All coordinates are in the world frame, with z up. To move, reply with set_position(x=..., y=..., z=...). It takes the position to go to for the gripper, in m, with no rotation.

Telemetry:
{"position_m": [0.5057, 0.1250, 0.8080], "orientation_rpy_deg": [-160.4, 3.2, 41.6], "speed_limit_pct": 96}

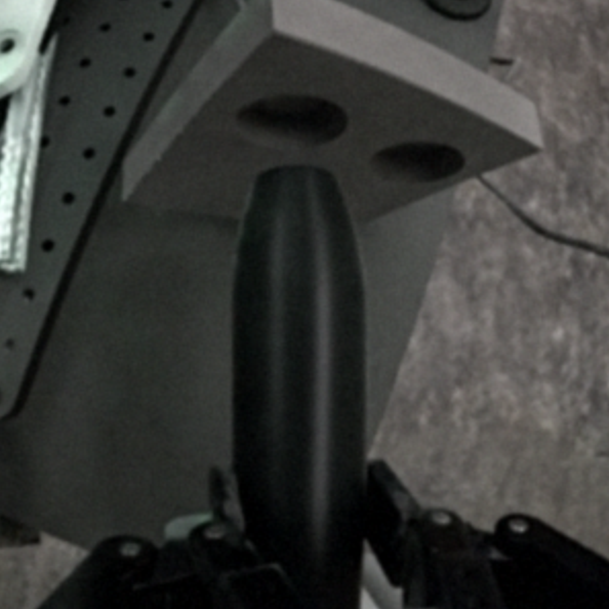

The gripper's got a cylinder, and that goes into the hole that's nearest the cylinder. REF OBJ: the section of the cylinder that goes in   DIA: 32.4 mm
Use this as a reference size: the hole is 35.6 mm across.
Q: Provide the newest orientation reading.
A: [-160.4, 3.2, 41.6]
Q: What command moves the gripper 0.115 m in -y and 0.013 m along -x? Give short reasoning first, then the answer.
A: Now at [0.5057, 0.1250, 0.8080]
Move by [-0.0130, -0.1150, 0.0000]
x: 0.5057 - 0.0130 = 0.4927
y: 0.1250 - 0.1150 = 0.0100
z: 0.8080 + 0.0000 = 0.8080
Final answer: set_position(x=0.4927, y=0.0100, z=0.8080)
